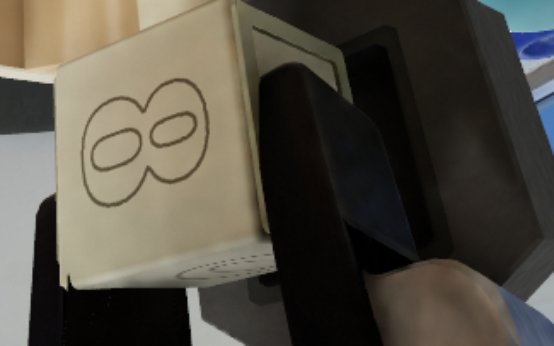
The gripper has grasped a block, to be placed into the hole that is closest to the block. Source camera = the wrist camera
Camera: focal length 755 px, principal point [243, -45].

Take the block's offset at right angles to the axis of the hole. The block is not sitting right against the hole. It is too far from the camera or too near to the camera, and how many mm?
Too near to the camera, by 2.1 mm.

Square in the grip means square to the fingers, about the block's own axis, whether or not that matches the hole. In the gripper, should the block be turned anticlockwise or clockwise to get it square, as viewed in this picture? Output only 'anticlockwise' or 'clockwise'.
anticlockwise

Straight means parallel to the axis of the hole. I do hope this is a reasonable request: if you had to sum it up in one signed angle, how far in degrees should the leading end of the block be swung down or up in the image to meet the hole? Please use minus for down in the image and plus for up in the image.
+3°

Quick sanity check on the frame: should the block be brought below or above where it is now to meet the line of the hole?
Above

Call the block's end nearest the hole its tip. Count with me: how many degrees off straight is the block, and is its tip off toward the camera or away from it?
7 degrees, away from the camera.

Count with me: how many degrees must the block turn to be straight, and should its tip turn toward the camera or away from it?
7 degrees, toward the camera.
